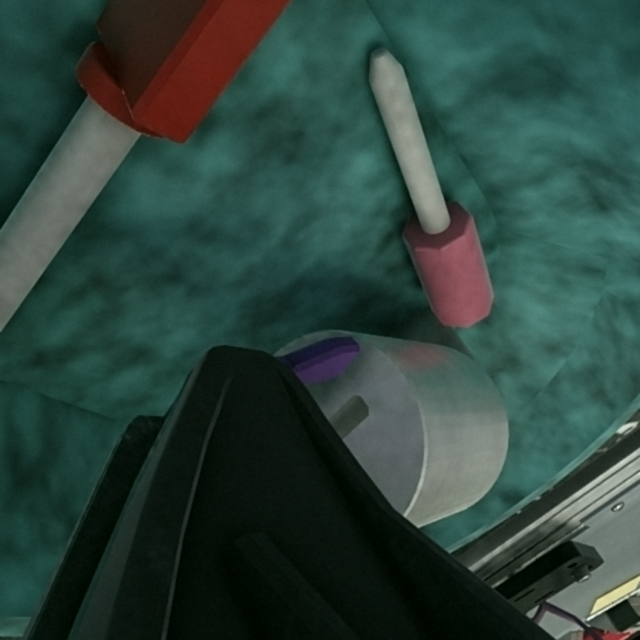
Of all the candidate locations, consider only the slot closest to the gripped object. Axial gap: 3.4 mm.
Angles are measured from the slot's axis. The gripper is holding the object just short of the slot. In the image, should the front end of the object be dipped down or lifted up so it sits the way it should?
down
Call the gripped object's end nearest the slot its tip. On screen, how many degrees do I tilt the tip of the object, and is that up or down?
5.9°, down
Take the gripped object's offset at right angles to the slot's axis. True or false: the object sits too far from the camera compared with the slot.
False
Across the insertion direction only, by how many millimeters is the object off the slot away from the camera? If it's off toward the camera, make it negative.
-2.6 mm
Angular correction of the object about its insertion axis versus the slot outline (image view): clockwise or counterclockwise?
clockwise
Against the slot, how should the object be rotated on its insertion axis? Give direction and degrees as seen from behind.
Clockwise 5.4°
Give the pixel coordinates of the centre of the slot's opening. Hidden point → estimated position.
[324, 439]
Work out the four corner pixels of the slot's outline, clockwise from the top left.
[281, 464], [357, 391], [372, 412], [293, 484]
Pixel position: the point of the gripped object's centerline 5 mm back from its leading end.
[309, 385]
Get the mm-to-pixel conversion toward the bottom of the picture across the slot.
5.3
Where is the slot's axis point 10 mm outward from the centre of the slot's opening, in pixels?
[294, 442]
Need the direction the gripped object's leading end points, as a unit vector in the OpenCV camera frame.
[0.55, -0.01, 0.83]
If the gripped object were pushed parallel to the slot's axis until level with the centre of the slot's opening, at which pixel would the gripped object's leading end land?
[333, 383]
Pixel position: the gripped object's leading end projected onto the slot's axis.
[315, 440]
